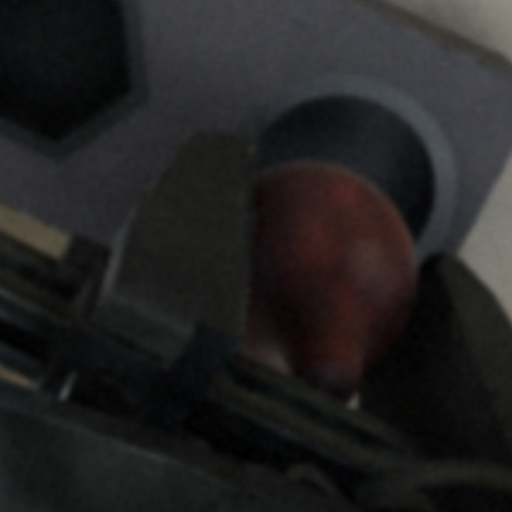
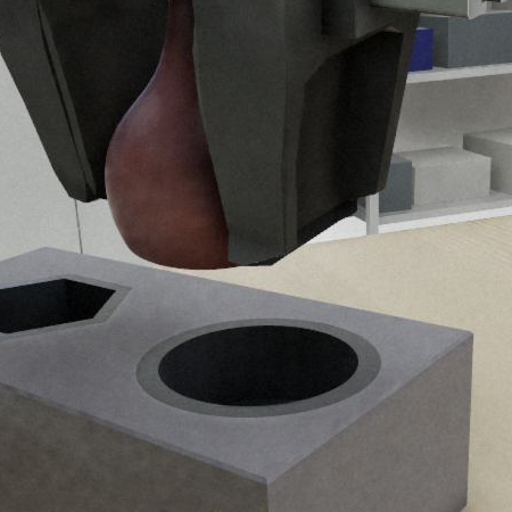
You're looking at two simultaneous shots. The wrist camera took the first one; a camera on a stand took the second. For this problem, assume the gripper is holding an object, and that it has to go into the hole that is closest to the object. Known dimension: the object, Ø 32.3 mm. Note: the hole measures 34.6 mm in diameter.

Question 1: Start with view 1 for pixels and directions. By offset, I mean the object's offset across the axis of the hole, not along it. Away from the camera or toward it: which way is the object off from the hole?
away
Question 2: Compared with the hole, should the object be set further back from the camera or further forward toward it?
Further forward
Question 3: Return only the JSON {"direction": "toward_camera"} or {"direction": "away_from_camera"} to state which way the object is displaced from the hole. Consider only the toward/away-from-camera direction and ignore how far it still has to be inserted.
{"direction": "away_from_camera"}
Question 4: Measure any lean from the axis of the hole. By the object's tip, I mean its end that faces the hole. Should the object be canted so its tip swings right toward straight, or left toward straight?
Right
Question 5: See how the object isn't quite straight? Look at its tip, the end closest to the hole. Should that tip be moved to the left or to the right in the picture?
Right
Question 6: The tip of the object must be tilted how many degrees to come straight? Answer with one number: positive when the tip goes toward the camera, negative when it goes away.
-8.2°
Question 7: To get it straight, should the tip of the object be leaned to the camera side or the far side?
Lean it 8.2° to the far side.
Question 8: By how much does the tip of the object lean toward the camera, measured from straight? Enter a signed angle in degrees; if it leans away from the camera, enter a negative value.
8.2°
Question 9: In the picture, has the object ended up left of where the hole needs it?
Yes
